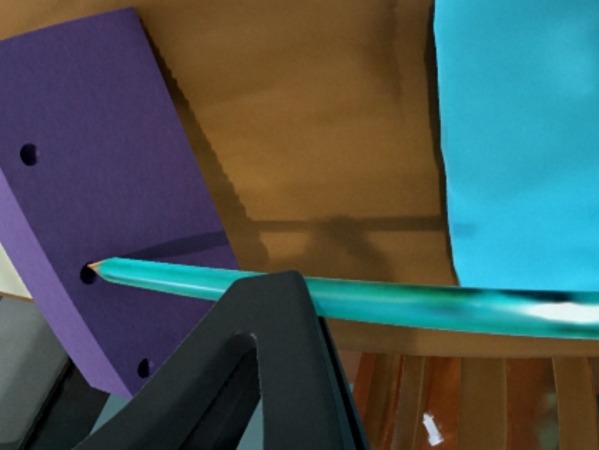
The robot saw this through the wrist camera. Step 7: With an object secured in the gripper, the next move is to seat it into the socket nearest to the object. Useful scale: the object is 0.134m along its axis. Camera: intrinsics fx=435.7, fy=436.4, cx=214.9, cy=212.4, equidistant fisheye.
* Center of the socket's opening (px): (90, 273)
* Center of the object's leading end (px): (88, 265)
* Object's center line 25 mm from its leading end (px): (134, 272)
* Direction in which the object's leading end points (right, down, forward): [-0.74, 0.01, 0.68]
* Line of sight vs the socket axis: 35 degrees
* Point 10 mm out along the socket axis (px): (109, 273)
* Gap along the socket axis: 1 mm
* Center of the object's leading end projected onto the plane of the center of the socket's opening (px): (86, 265)
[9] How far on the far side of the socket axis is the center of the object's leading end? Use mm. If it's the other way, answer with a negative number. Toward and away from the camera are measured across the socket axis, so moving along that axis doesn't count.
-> -2
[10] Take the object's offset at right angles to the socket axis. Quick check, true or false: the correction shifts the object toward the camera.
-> False
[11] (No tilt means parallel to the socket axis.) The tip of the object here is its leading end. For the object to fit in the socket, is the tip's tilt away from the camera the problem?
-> Yes
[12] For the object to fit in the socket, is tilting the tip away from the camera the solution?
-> No
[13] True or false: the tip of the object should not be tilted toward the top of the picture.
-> True
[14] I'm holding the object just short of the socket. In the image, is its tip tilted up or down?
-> Up
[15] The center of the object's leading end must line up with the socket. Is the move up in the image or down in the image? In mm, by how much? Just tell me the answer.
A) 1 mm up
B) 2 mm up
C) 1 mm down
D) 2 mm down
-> D
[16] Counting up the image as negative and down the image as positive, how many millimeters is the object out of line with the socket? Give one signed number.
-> -2 mm
